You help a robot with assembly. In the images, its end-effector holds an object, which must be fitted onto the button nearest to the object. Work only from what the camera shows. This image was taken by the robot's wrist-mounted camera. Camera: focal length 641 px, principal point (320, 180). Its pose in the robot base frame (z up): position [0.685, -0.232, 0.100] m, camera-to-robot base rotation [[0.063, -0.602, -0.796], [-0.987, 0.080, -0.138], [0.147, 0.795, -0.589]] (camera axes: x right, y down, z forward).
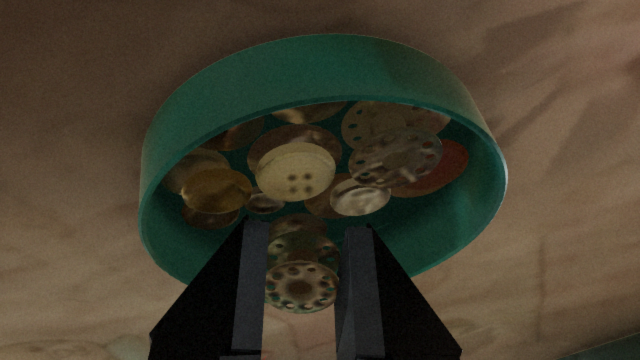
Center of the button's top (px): (296, 236)
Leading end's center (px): (302, 257)
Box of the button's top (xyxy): [264, 218, 327, 252]
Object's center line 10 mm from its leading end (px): (302, 285)
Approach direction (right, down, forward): [-0.15, -0.79, 0.59]
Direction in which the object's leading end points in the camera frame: [-0.02, -0.64, 0.77]
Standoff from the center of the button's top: 7.9 mm
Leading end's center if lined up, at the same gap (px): (300, 260)
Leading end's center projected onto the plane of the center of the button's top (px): (298, 232)

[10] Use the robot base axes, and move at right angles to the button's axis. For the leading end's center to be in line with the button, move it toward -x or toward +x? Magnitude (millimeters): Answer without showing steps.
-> 1.8 mm -x

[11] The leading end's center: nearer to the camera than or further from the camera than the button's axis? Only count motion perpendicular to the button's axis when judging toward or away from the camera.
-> Nearer

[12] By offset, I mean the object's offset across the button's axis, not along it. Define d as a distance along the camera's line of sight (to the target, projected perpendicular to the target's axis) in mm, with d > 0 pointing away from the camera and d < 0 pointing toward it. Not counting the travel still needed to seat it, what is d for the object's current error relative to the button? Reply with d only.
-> -1.8

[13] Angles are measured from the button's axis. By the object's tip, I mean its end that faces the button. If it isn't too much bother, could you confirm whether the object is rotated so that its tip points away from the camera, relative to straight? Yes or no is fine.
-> Yes

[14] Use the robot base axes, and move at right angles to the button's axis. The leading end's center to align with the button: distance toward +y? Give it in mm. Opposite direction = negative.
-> 0.5

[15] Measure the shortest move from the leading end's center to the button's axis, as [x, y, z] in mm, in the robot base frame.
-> [-1.8, 0.5, 0.0]

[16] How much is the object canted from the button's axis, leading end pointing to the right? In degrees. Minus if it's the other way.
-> 6

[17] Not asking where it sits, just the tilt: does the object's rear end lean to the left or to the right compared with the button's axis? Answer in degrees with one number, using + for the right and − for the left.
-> -6

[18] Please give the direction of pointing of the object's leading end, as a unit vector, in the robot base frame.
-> [-0.23, -0.14, -0.96]
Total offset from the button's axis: 1.9 mm
